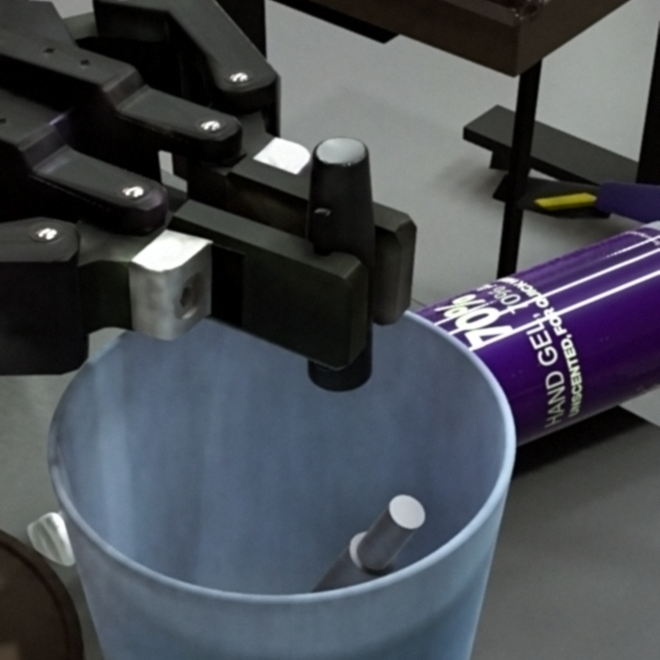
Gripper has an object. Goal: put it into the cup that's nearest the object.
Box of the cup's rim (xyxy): [56, 293, 504, 594]
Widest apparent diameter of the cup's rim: 448 px
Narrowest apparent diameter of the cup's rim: 301 px
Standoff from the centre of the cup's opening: 11.2 mm
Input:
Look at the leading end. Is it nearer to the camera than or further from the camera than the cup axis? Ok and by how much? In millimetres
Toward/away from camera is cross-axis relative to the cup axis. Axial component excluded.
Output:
Further, 3.2 mm
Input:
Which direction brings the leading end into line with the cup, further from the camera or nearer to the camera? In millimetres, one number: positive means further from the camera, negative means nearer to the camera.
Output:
-3.2
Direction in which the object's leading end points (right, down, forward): [0.07, 0.72, 0.69]
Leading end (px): x=340, y=372
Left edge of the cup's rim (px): x=56, y=431
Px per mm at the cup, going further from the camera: 3.5
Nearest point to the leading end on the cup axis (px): x=277, y=384
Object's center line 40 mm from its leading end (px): x=340, y=197
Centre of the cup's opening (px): x=278, y=427
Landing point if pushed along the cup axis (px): x=340, y=416
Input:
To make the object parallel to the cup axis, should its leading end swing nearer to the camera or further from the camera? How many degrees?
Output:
Nearer, 1°
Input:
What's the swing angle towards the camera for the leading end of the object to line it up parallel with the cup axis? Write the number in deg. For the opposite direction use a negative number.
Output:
1
